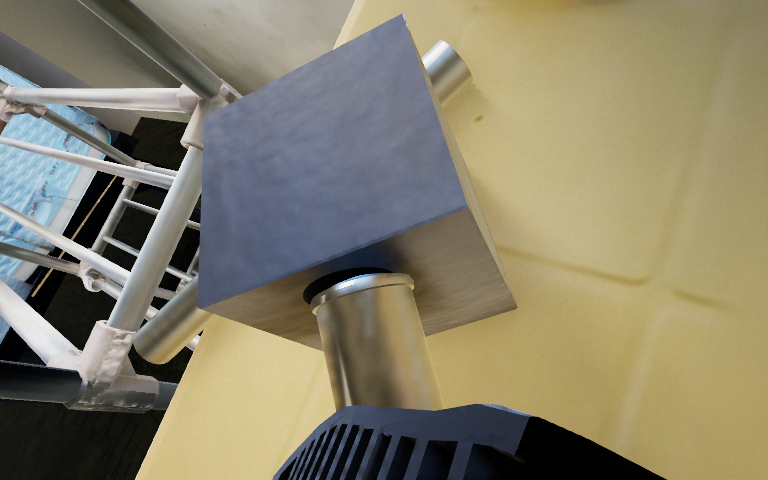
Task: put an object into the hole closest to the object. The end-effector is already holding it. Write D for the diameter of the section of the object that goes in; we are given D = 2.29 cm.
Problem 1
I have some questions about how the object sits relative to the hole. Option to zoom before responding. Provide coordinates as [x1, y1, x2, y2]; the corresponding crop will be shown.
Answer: [210, 160, 530, 480]
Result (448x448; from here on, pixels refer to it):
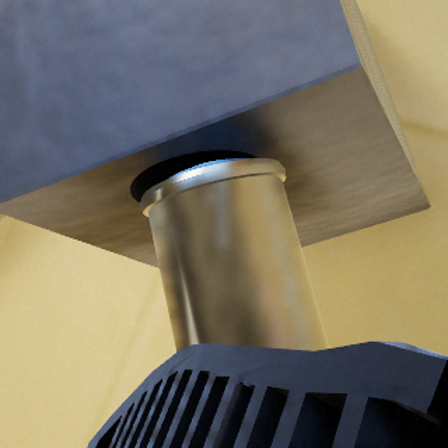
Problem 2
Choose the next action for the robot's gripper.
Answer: Swing the object's rear end 4° left and 11° to the near side, pivoting on its leading end. Shift the object 2 mm left and 9 mm to the far side. Then slide it straight in.
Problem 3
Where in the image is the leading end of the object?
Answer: [208, 166]
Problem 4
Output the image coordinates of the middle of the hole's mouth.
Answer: [199, 182]
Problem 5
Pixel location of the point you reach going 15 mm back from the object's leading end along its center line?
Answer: [231, 261]
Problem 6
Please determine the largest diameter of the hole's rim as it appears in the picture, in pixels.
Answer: 138
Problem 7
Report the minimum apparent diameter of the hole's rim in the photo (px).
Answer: 55
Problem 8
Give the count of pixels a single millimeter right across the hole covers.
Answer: 5.8
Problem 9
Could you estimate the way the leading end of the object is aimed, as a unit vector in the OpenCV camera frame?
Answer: [-0.25, -0.92, 0.31]
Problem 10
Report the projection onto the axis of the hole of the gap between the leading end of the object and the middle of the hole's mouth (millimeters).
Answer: 2
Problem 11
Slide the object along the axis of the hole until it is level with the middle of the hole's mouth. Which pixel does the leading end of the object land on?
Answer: [206, 157]
